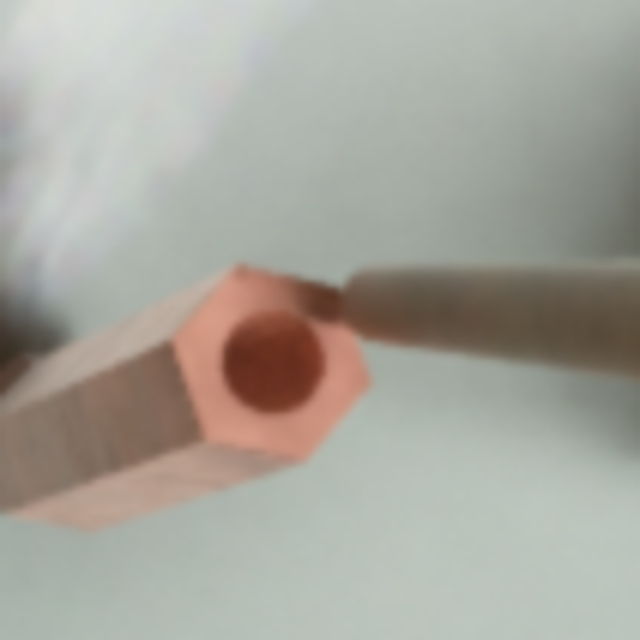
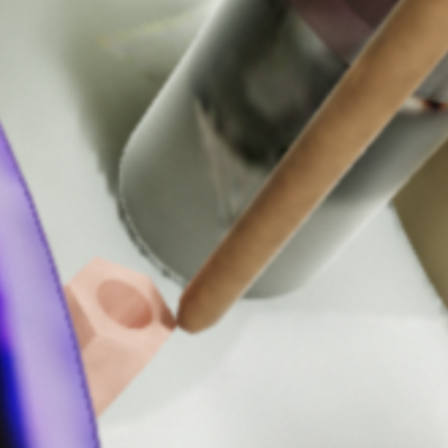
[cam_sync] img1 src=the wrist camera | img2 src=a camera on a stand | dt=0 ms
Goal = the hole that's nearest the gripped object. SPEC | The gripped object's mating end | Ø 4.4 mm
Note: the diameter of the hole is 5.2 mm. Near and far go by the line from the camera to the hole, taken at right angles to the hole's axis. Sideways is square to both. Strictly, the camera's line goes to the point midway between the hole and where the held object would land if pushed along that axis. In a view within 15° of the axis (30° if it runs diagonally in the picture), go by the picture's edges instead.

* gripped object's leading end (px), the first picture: [367, 302]
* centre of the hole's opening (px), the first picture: [273, 362]
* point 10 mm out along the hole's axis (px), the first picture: [336, 336]
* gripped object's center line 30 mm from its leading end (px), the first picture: [578, 316]
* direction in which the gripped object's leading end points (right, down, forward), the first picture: [-0.49, 0.02, 0.87]
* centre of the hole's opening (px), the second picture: [125, 304]
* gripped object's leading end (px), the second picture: [189, 321]
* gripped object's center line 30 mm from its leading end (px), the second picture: [390, 68]
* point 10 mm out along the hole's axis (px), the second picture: [197, 222]
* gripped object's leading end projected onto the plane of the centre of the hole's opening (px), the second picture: [178, 334]
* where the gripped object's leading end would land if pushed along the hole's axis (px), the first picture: [357, 306]
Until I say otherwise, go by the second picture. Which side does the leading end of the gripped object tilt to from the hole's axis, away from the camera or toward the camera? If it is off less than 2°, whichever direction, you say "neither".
away
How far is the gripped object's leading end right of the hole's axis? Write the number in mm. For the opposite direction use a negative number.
5.0
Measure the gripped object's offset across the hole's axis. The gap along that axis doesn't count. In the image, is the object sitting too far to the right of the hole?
Yes
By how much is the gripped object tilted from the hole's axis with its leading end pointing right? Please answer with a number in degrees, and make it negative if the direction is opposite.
3
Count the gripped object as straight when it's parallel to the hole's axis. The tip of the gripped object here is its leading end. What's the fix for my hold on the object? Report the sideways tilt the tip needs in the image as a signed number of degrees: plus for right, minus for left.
-3°
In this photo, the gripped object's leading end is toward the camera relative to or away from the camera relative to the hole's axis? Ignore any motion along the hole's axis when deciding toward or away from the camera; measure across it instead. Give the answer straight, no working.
away
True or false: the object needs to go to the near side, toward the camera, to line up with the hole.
True
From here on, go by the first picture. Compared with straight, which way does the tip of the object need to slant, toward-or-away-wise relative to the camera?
Toward the camera
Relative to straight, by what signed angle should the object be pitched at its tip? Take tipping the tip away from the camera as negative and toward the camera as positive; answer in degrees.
+4°
